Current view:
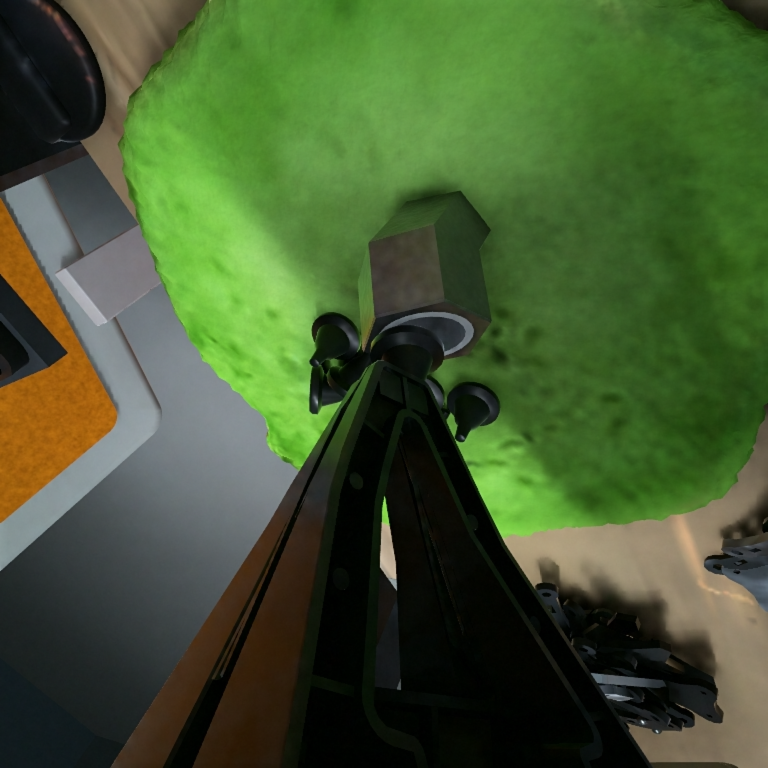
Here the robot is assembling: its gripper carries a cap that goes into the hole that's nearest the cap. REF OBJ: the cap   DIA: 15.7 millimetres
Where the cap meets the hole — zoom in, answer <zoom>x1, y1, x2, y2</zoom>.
<zoom>310, 250, 520, 460</zoom>
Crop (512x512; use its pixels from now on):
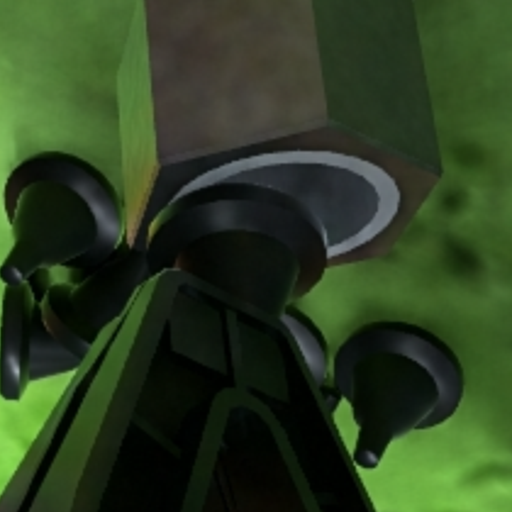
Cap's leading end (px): (236, 235)
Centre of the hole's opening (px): (281, 213)
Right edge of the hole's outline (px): (379, 202)
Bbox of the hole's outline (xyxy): [183, 162, 379, 259]
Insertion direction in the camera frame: [-0.08, -0.91, 0.42]
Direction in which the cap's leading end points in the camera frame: [0.03, -0.81, 0.59]
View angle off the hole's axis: 61°
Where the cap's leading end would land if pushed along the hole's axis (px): (234, 215)

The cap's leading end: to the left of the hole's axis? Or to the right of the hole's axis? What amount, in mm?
Left, 4.1 mm

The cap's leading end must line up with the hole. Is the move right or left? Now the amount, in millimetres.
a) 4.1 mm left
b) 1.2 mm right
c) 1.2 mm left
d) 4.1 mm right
d

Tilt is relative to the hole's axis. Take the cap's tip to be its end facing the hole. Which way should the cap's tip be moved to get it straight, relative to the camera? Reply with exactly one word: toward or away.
toward

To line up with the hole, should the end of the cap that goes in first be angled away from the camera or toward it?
toward

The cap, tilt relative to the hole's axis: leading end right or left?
Right

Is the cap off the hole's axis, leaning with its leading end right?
Yes

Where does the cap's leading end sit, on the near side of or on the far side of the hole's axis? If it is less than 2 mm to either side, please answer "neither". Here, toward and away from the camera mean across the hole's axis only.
neither

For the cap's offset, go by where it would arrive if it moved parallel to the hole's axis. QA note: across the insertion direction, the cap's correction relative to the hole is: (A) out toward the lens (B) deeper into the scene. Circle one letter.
B
